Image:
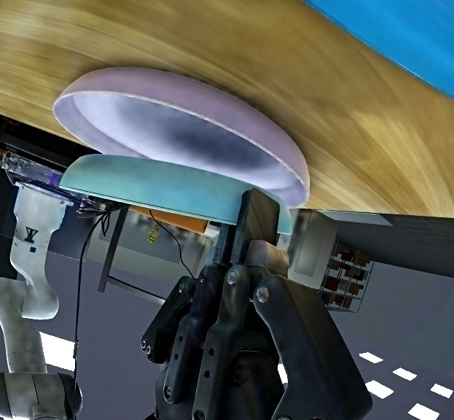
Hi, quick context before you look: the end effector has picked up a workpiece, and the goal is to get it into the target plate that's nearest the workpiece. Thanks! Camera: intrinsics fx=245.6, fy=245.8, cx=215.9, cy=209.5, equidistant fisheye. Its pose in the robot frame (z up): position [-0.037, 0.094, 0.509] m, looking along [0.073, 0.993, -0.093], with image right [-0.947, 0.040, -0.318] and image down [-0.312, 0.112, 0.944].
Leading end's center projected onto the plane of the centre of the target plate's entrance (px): (188, 162)
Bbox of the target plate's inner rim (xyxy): [54, 94, 306, 208]
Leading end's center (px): (181, 182)
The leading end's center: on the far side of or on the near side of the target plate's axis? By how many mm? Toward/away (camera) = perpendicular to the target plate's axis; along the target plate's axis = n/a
Unclear from this view: somewhere between 45.0 mm to the near side and 26.0 mm to the near side. A closer look or another angle would help.
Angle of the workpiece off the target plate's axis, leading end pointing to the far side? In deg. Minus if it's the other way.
-2
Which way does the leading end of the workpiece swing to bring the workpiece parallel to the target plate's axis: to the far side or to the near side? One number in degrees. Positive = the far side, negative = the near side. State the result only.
2
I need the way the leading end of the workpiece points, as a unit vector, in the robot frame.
[0.12, -0.07, -0.99]
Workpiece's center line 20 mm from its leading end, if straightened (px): (172, 205)
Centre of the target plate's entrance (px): (175, 165)
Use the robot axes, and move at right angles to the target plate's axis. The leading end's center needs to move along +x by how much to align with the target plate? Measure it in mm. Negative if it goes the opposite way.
17.0
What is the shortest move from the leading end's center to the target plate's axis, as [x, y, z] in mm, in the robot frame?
[17.0, 25.5, 0.0]
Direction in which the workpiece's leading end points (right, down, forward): [0.20, -0.98, 0.03]
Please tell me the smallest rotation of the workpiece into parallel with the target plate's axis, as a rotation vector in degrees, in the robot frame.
[4, 7, 0]
